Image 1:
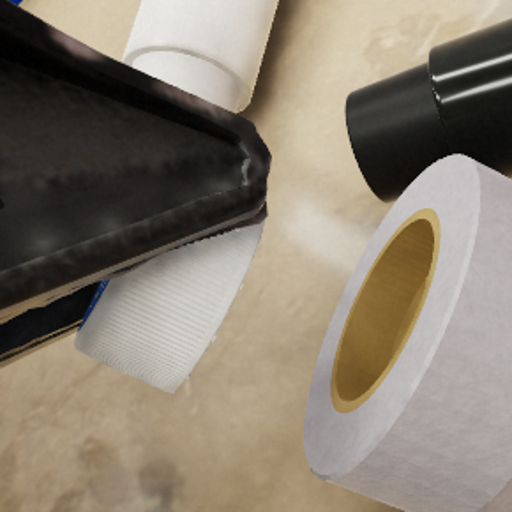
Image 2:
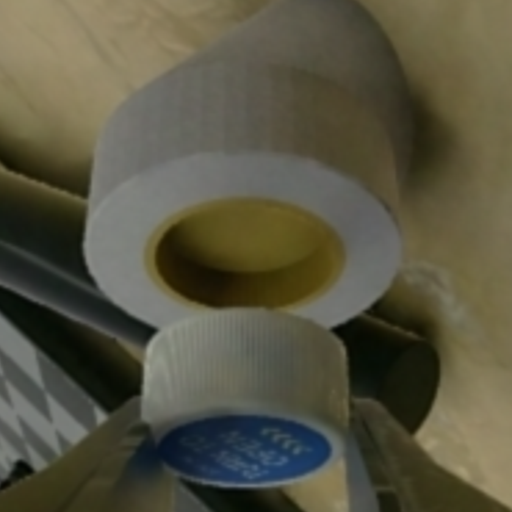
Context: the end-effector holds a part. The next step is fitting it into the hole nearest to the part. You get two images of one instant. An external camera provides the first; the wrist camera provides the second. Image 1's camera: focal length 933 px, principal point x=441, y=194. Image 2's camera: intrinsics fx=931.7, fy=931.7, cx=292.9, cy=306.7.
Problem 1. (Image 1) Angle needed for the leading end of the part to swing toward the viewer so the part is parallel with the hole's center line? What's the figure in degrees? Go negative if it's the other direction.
0
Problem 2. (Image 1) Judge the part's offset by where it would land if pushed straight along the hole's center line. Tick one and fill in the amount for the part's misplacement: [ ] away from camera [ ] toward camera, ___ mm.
Toward camera, 2.8 mm
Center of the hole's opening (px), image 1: x=383, y=307
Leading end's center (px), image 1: x=218, y=297
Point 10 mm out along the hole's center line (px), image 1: x=327, y=282
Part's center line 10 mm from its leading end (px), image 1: x=155, y=267
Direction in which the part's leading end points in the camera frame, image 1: [0.84, 0.46, 0.30]
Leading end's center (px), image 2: x=246, y=358
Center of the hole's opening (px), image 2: x=245, y=262
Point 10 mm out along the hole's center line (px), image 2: x=245, y=310
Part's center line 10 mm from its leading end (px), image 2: x=245, y=418
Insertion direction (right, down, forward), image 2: [-0.03, -0.83, 0.55]
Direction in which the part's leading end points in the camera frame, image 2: [-0.01, -0.85, 0.53]
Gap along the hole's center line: 24.6 mm
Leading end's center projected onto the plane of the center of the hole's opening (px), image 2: x=246, y=230
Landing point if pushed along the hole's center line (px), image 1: x=365, y=360
